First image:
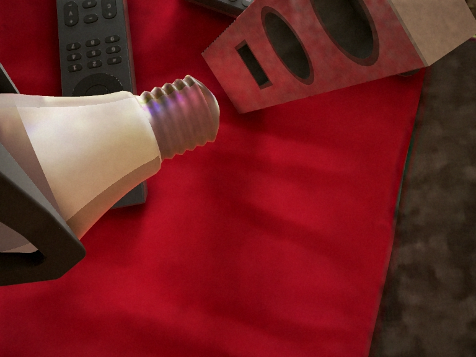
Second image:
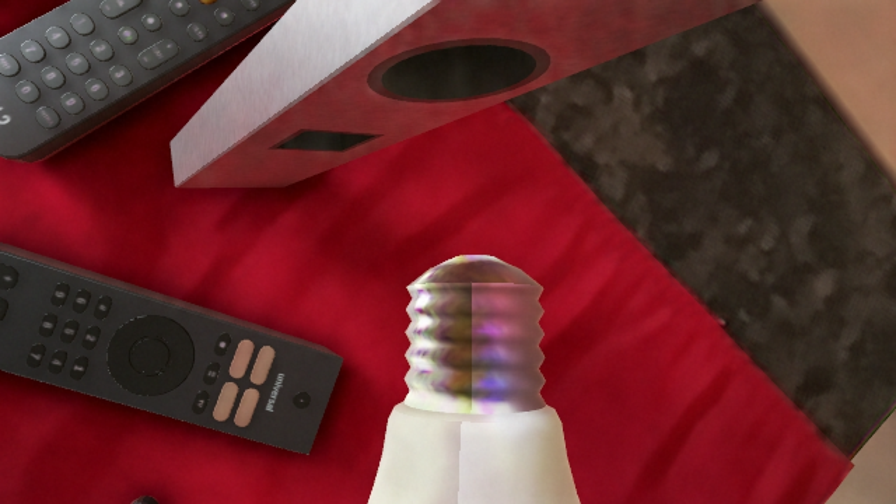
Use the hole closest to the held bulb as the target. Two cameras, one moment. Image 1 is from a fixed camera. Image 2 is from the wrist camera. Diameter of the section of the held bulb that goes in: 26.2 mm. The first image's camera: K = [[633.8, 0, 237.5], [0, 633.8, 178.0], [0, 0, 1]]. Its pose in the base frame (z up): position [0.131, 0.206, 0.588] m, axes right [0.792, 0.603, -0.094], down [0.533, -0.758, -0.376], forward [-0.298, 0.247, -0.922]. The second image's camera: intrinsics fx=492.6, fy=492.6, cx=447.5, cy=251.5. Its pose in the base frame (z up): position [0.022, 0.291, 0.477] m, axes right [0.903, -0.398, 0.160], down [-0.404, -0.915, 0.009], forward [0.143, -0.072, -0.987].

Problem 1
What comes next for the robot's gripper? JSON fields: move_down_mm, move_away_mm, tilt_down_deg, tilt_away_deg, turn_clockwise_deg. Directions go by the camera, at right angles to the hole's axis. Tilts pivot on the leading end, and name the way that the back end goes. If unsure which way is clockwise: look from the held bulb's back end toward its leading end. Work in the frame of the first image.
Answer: {"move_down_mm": -3.0, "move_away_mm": -3.9, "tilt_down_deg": 11, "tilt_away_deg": 5, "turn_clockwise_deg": 0}

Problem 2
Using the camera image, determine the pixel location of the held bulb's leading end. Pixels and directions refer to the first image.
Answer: [214, 103]

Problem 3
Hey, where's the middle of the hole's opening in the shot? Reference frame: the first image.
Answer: [286, 46]

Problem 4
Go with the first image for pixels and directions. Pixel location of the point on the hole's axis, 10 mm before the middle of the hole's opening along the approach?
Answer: [265, 60]

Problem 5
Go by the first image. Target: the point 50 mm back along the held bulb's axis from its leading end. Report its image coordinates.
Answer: [86, 153]

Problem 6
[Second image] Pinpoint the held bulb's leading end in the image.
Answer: [474, 258]

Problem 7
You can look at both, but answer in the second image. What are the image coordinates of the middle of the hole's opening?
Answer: [458, 76]

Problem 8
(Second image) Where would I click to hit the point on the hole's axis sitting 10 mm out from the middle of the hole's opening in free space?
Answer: [463, 130]

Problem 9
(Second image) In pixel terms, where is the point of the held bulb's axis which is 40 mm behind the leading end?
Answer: [473, 474]

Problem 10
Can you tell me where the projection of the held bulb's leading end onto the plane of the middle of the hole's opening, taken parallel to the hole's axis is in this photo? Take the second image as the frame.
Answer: [458, 84]

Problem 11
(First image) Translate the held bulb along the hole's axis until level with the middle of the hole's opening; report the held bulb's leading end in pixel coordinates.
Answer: [288, 55]

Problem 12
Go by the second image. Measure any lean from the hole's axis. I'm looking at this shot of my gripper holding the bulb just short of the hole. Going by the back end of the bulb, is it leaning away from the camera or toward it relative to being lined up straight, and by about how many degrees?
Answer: Toward the camera, 11°

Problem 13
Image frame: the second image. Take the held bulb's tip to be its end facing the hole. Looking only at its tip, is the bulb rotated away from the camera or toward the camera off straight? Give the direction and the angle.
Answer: Away from the camera, 11°
